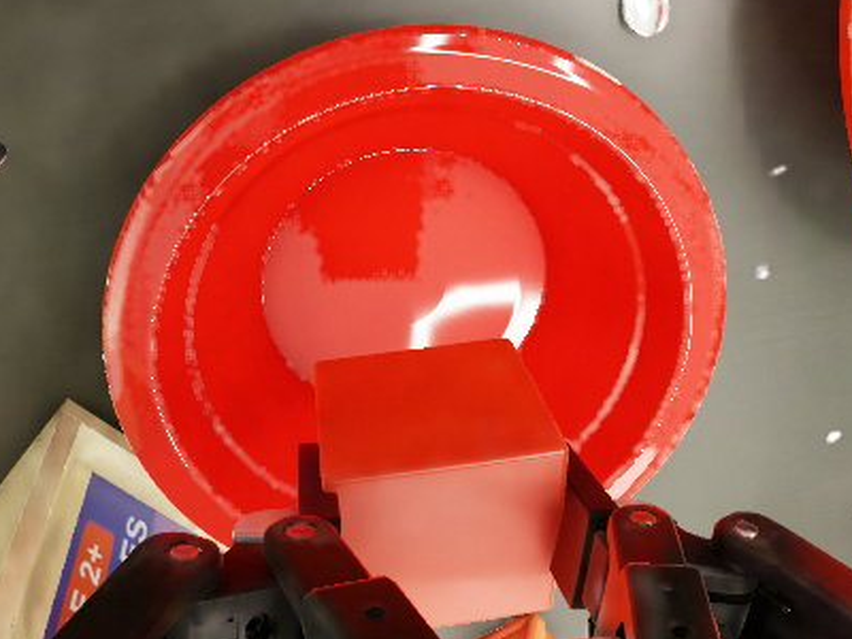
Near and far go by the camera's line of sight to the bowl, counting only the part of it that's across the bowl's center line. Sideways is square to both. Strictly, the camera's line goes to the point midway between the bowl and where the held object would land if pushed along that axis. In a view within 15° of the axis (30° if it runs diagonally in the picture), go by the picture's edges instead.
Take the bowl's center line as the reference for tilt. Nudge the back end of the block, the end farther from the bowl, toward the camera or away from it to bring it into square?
Away from it
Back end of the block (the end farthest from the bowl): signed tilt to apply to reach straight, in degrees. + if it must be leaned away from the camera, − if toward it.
1.8°
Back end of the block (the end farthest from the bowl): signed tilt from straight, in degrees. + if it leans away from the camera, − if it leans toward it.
-1.8°
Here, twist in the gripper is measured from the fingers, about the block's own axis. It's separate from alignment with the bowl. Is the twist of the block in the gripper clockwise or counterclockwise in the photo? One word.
counterclockwise
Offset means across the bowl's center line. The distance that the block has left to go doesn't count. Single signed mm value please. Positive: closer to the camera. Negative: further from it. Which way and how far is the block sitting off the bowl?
-1
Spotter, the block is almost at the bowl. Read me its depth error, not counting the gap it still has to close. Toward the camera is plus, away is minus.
-1 mm
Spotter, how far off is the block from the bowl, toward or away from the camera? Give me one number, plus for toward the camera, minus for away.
-1 mm
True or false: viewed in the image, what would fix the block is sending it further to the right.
True
